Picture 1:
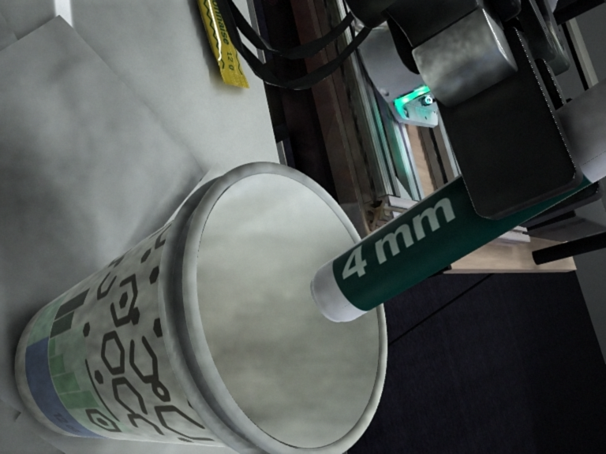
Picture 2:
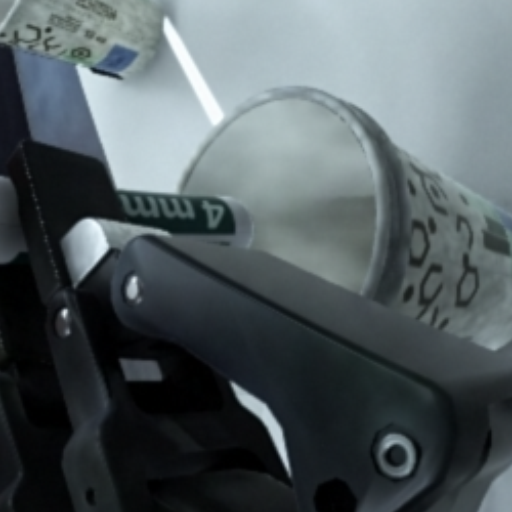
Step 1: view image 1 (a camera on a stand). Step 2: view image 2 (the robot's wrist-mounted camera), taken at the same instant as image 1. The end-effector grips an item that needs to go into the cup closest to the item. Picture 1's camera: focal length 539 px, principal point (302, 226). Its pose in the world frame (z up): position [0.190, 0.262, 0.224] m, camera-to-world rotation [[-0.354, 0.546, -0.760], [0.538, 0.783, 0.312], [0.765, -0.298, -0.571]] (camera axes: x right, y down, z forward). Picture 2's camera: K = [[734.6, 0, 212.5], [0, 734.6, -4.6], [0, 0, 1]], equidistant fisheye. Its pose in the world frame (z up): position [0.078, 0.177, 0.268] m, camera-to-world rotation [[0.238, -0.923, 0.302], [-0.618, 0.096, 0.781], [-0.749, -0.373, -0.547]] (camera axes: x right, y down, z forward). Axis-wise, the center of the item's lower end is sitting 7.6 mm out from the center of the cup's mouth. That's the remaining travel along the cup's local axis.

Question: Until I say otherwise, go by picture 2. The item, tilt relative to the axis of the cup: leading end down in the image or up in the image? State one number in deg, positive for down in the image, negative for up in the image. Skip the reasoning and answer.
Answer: -8
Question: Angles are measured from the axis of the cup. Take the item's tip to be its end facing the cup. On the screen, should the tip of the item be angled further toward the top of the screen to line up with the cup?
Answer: No
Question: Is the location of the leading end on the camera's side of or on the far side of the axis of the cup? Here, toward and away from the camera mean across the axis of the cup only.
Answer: Far side
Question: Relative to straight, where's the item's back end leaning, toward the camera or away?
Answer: It's leaning toward the camera.
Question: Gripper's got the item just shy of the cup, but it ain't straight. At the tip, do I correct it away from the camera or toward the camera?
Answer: Toward
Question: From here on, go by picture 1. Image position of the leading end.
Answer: (327, 298)
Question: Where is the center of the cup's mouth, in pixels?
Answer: (306, 301)
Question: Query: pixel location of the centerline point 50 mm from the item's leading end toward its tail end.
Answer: (475, 207)
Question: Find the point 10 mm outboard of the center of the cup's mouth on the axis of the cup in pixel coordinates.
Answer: (333, 293)
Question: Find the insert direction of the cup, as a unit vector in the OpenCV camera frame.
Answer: [-0.77, 0.30, 0.57]
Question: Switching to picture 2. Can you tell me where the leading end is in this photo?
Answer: (233, 229)
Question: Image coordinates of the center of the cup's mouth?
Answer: (255, 235)
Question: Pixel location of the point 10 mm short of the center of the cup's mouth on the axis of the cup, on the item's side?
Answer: (228, 229)
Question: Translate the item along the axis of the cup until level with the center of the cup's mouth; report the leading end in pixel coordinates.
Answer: (253, 233)
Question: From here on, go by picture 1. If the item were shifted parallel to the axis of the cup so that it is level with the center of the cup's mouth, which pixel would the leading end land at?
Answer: (307, 304)
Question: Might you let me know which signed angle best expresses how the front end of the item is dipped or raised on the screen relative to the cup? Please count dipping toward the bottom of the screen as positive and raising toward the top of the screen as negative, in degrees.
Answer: +13°
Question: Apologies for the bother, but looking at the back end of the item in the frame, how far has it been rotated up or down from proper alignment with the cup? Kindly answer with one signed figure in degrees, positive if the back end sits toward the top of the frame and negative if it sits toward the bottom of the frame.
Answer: +13°
